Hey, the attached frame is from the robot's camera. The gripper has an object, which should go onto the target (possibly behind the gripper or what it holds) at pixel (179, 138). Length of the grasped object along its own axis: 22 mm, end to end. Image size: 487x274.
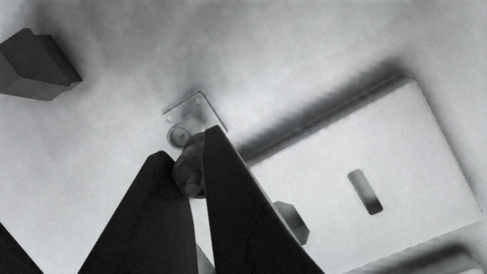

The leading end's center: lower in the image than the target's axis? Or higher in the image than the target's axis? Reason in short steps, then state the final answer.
Leading end at [208, 154], target at [179, 138]
Gap along the axis ≈ 1.5 mm
Pushed straight on, it lands at [209, 152]
Its miss has a component of 12.6 px toward the bottom of the picture
Scale that way ≈ 3.14 px/mm
Offset = 12.6 / 3.14 = 4.0 mm
So: Lower

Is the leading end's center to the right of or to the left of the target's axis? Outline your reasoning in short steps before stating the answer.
Leading end at [208, 154], target at [179, 138]
Gap along the axis ≈ 1.5 mm
Pushed straight on, it lands at [209, 152]
Its miss has a component of 29.3 px to the right
Scale that way ≈ 3.22 px/mm
Offset = 29.3 / 3.22 = 9.1 mm
So: Right

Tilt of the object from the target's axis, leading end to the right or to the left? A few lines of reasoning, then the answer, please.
Leading end at [208, 154]
20 mm back along its center line: [193, 185]
If it were straight, that would be at [187, 183]
The difference has a component of 6.6 px to the right
At about 4.06 px/mm, that's 6.6 / 4.06 = 1.6 mm
Its rear end leans asin(1.6 / 20) = 5° that way, so its leading end points to the left
So: Left

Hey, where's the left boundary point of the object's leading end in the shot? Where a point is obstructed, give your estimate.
[183, 153]

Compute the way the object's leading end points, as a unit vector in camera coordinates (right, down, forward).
[0.07, -0.31, 0.95]
